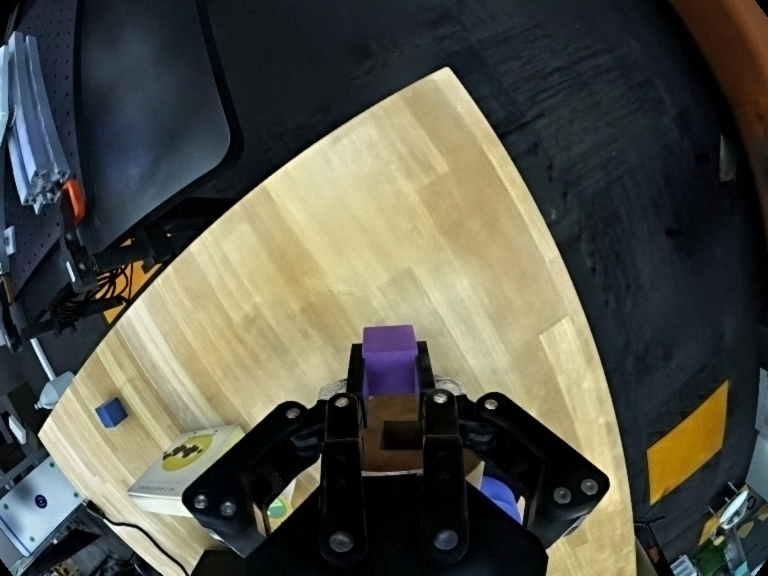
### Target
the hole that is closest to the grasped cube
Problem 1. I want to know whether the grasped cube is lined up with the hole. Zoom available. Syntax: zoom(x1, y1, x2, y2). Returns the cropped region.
zoom(290, 280, 480, 470)
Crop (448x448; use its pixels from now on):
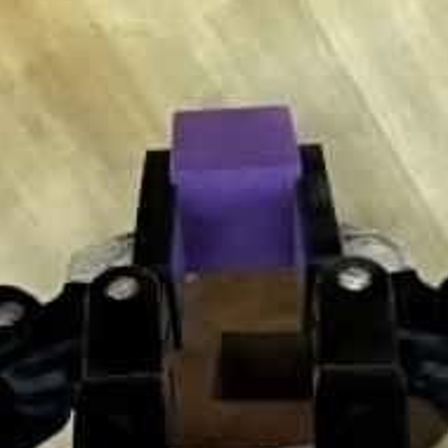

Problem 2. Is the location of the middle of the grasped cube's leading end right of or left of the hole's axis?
Left

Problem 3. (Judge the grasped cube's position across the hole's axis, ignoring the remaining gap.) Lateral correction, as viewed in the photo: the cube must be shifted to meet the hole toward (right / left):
Right

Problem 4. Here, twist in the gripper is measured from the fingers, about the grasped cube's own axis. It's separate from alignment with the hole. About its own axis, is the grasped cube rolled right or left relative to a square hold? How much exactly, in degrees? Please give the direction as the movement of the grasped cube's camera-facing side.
Right, 2 degrees

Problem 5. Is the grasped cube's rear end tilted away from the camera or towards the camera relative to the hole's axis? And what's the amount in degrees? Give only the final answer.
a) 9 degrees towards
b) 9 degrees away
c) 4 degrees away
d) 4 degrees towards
a

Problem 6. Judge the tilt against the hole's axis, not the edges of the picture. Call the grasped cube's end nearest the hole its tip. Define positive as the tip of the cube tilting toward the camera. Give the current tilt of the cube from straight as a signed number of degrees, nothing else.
-9
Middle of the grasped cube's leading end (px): [238, 234]
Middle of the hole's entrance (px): [272, 364]
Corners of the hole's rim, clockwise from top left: [220, 331], [327, 330], [332, 399], [210, 400]
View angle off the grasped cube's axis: 52 degrees
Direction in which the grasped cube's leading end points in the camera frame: [0.05, 0.93, 0.37]
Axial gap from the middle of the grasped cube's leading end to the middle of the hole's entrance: 35.8 mm
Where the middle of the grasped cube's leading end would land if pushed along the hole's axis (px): [244, 360]
